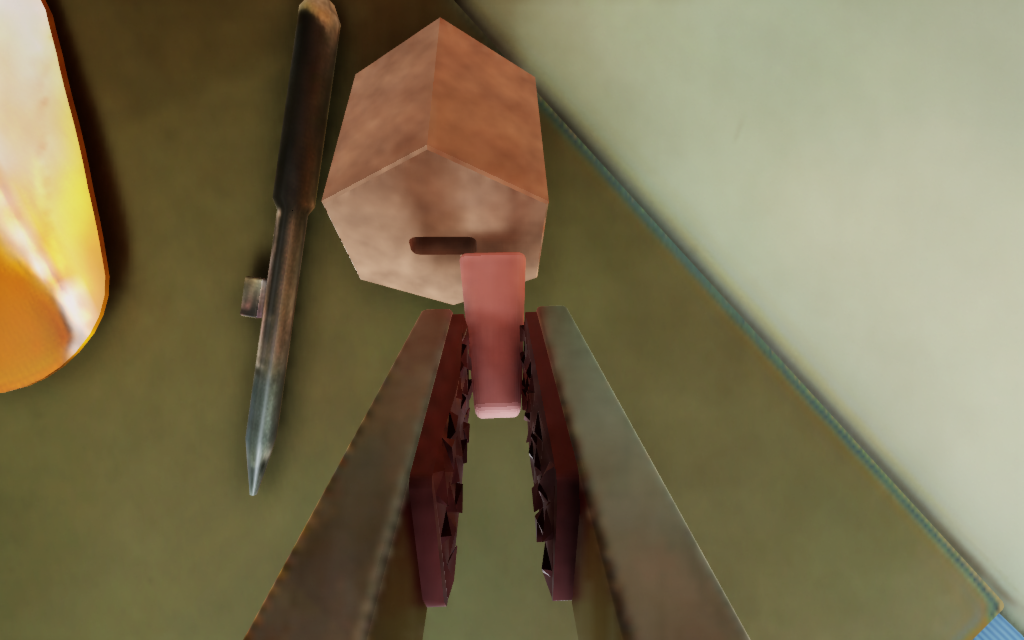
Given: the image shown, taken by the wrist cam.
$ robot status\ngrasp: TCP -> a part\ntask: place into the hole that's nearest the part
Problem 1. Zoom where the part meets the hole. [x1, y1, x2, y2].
[320, 140, 670, 490]
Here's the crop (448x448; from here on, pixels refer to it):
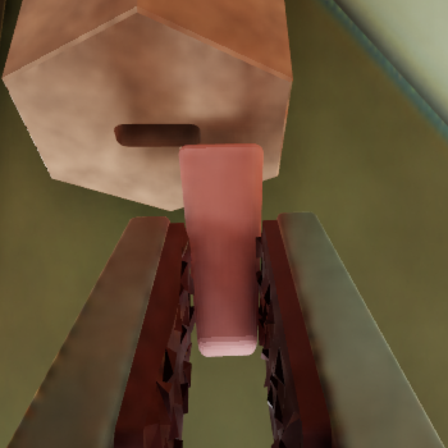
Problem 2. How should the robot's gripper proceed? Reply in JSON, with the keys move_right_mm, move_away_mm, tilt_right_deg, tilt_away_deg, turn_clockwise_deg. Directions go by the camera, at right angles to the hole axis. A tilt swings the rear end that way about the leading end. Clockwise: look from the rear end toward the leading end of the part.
{"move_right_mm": -10.6, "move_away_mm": 3.9, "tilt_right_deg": -1, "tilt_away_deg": 0, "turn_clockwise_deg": 0}
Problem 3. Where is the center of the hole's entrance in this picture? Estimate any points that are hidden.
[158, 135]
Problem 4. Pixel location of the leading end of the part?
[220, 149]
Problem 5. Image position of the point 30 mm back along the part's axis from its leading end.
[227, 324]
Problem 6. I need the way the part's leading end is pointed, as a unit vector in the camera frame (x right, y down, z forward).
[-0.05, -0.87, 0.49]
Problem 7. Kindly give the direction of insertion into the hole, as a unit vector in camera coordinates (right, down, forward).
[-0.04, -0.87, 0.49]
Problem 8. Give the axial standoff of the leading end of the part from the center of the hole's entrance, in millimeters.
6 mm
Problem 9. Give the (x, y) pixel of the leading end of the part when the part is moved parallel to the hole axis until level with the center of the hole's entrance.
[220, 123]
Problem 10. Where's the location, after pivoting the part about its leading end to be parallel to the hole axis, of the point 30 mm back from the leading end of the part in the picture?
[223, 324]
